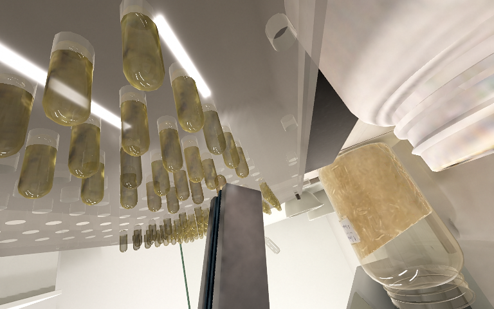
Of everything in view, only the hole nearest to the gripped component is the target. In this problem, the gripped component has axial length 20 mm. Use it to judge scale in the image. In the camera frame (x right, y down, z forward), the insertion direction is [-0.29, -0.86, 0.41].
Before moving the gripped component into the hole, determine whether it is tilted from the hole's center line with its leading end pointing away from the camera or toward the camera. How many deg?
away, 5°
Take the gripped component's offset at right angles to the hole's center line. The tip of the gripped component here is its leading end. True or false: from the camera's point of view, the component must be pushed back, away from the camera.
True
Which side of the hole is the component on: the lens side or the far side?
the lens side
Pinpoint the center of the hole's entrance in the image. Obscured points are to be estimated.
(218, 170)
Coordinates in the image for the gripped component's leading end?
(218, 175)
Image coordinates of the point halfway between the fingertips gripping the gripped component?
(235, 196)
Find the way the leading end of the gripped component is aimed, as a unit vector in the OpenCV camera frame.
[-0.29, -0.83, 0.48]
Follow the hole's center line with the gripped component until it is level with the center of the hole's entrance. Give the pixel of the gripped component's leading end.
(217, 167)
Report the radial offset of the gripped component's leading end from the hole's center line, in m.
0.0040 m
